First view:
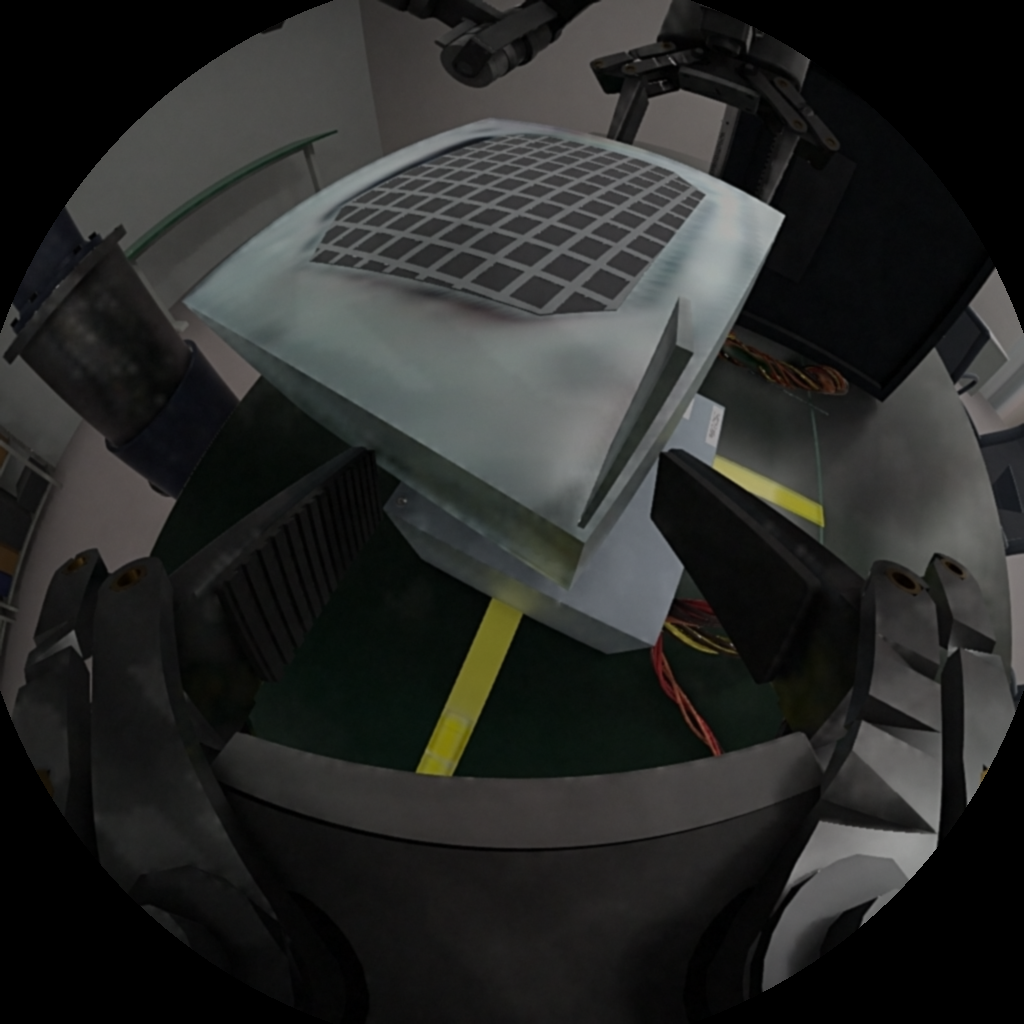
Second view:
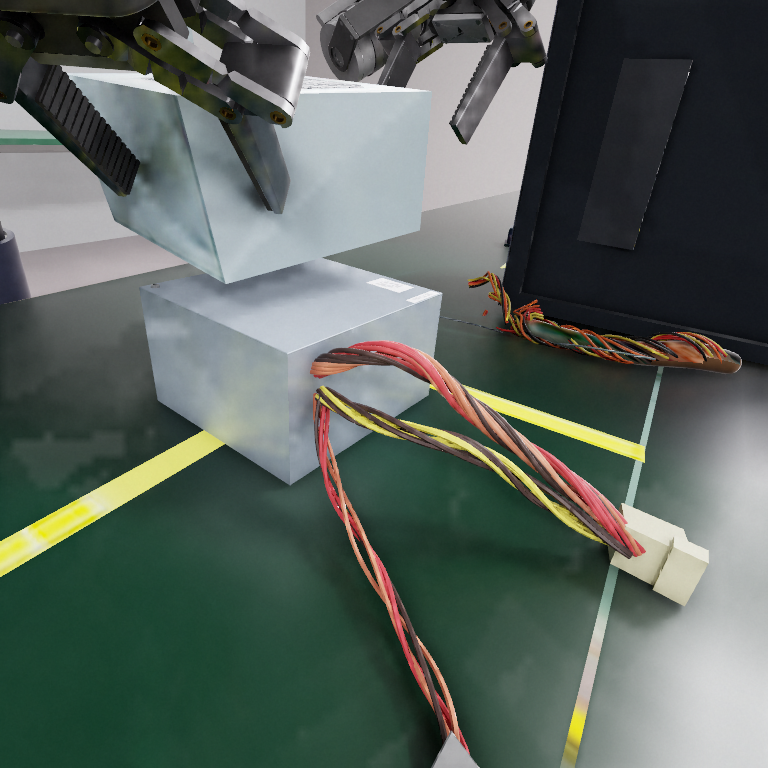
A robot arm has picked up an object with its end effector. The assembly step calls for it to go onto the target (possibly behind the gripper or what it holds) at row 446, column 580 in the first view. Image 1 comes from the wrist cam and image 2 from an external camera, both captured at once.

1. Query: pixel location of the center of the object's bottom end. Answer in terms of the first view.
[522, 360]
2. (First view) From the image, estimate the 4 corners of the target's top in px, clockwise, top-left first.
[523, 322], [726, 407], [655, 647], [381, 508]
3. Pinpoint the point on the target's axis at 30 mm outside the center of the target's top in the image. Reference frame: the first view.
[590, 409]
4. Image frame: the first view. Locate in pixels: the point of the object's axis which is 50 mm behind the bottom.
[523, 274]
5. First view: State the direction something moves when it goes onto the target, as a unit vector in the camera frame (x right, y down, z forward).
[0.00, 0.40, 0.92]
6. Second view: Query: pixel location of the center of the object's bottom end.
[269, 225]
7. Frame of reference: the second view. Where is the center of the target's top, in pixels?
[299, 289]
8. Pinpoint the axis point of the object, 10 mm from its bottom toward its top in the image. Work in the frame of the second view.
[267, 210]
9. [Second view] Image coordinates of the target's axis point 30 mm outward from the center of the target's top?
[298, 245]
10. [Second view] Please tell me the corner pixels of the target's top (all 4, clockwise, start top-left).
[137, 286], [305, 252], [443, 292], [287, 353]
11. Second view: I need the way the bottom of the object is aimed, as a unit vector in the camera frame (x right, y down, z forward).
[-0.05, 0.82, 0.57]
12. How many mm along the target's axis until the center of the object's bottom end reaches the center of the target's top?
35.8 mm
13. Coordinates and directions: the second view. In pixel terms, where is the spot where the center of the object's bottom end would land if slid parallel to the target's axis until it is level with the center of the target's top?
[270, 275]
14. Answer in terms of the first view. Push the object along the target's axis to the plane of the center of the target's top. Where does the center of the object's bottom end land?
[521, 408]
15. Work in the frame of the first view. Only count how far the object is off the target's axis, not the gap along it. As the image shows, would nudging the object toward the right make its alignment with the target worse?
No
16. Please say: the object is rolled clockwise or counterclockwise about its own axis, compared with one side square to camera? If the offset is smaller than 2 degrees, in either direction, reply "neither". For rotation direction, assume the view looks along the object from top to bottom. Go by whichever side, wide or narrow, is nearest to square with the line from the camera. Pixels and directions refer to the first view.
Clockwise
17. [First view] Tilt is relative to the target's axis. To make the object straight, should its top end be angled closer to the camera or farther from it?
It should be angled farther from the camera.
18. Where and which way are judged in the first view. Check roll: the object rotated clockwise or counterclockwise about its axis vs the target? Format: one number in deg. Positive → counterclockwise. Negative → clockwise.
-6
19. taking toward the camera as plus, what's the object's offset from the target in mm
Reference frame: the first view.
-19.1 mm
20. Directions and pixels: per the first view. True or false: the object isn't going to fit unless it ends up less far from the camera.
True
